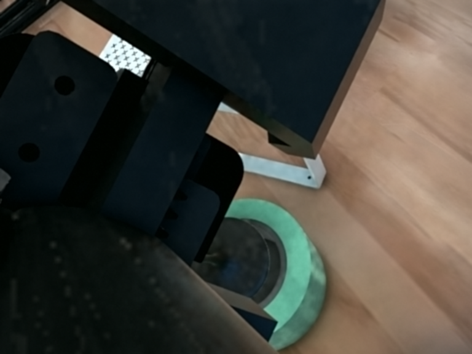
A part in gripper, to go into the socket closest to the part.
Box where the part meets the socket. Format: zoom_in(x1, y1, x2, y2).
zoom_in(150, 174, 330, 354)
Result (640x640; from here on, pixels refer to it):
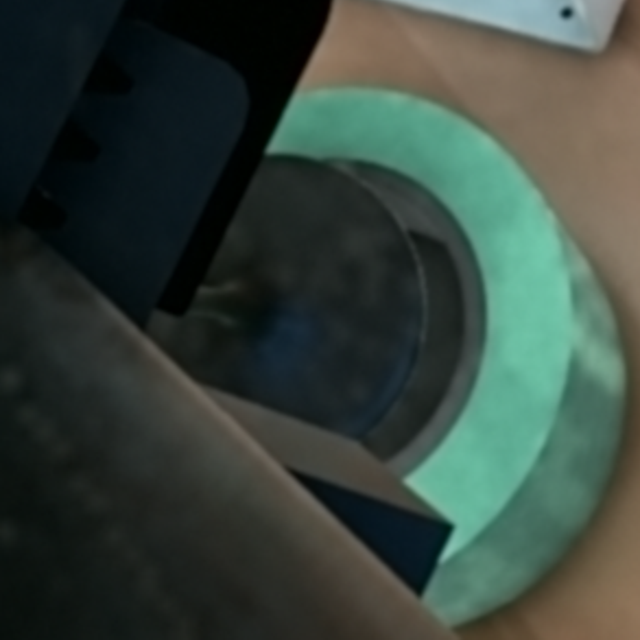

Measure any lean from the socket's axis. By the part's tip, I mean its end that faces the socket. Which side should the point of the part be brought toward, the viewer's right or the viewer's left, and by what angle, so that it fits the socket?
The viewer's right, 5°

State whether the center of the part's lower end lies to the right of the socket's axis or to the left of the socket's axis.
Left

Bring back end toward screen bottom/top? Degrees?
Toward screen top, 15°

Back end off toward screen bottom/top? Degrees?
Toward screen bottom, 15°

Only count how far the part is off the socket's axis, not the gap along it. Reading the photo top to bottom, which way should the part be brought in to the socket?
Toward the bottom

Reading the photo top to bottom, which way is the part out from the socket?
Toward the top

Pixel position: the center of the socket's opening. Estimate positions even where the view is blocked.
(313, 326)

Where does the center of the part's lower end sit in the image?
(275, 308)

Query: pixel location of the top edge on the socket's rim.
(312, 179)

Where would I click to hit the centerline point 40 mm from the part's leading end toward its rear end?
(217, 302)

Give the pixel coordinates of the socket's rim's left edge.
(171, 342)

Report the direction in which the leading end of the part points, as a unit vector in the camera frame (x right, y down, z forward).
[0.27, 0.21, 0.94]

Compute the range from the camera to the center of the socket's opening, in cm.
35.6 cm

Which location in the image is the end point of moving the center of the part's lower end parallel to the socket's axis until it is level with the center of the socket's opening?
(296, 323)

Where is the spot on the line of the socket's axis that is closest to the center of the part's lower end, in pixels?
(292, 311)

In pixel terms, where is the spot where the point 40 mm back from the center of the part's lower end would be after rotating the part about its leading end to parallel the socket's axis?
(199, 252)
